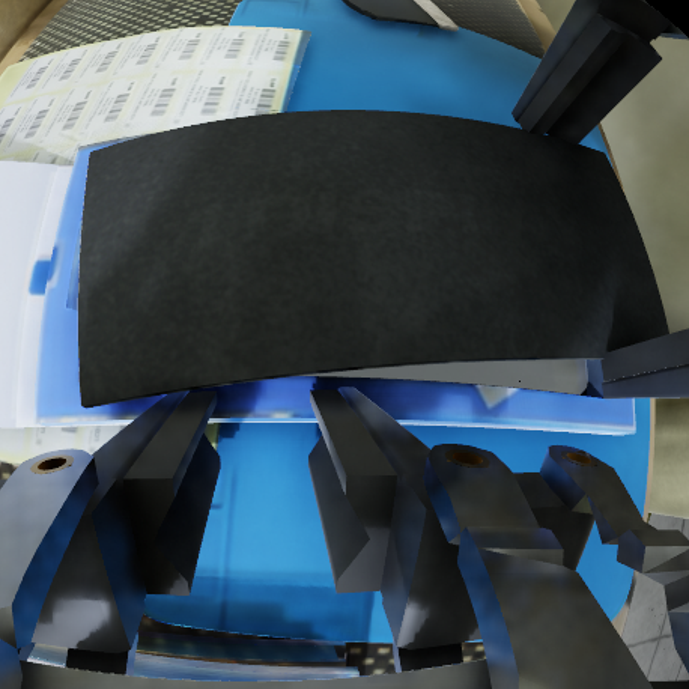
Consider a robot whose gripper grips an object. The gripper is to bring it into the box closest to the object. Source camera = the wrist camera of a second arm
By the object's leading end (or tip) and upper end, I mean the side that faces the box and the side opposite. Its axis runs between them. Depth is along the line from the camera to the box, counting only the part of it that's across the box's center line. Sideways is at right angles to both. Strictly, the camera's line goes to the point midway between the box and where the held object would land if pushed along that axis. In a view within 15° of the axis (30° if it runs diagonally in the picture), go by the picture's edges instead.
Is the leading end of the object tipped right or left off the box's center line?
right

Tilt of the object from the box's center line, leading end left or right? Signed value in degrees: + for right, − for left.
2

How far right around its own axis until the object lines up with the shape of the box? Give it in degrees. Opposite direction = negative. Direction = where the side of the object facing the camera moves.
-7

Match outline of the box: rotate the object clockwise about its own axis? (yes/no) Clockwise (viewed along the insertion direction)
yes

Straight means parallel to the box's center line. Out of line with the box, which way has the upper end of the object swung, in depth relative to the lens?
Toward the lens

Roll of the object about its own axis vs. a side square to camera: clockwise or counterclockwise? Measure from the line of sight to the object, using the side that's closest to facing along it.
counterclockwise

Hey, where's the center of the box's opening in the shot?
(379, 250)

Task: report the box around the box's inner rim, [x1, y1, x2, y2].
[68, 147, 610, 397]

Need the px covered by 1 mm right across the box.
3.3

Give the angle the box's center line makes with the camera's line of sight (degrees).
33°

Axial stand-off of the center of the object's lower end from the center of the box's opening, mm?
22.1 mm

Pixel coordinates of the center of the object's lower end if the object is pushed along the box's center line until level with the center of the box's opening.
(392, 254)
